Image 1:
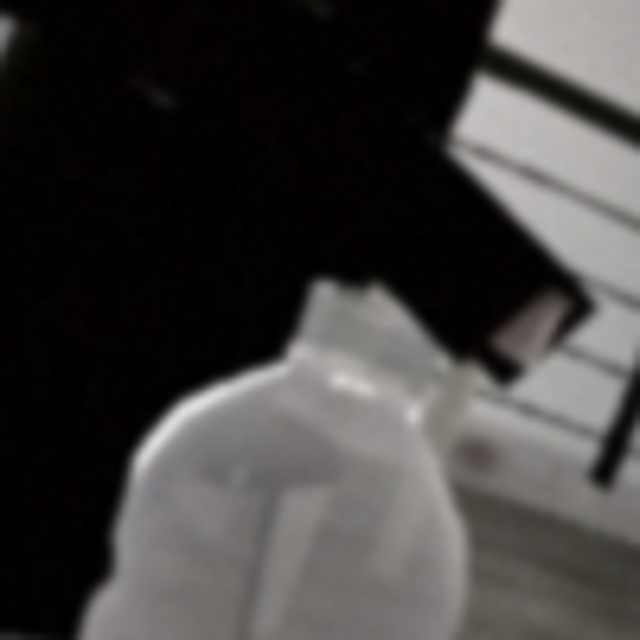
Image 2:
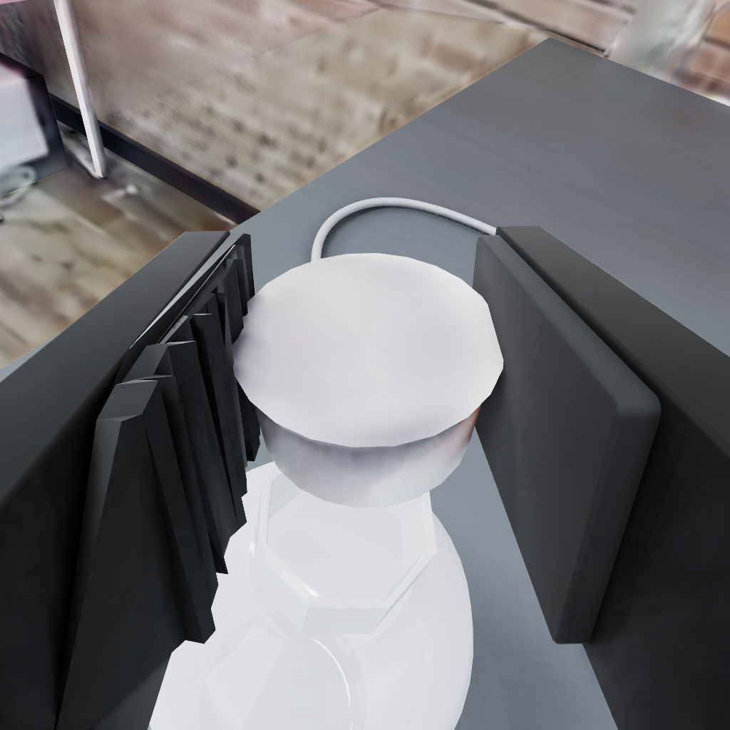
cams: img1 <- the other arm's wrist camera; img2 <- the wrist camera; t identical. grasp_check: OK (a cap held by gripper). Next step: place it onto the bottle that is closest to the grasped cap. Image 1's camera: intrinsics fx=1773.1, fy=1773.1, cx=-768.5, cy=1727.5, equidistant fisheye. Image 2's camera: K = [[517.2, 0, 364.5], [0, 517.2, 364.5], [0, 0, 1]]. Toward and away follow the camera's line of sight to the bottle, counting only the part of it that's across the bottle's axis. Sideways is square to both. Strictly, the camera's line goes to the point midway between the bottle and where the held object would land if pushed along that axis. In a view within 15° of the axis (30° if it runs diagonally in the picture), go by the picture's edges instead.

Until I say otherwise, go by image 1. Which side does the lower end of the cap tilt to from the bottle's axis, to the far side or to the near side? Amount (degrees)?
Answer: 9° to the near side
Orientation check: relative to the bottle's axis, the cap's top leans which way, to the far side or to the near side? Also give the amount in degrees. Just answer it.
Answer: 9° to the far side
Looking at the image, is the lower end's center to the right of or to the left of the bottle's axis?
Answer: right
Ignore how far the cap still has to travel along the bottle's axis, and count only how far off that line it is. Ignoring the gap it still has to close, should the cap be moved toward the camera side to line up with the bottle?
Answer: No
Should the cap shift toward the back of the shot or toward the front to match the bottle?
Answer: Toward the back
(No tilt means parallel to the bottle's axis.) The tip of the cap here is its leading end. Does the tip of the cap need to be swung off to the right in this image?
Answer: Yes.
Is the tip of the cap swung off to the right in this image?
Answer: No.
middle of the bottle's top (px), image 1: (381, 310)
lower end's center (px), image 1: (454, 325)
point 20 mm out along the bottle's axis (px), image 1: (411, 220)
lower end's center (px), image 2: (366, 411)
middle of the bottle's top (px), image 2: (347, 513)
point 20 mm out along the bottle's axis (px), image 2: (373, 438)
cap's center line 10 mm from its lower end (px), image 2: (367, 367)
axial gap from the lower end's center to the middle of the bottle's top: 5 mm
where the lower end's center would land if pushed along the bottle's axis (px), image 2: (361, 428)
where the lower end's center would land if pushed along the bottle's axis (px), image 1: (446, 346)
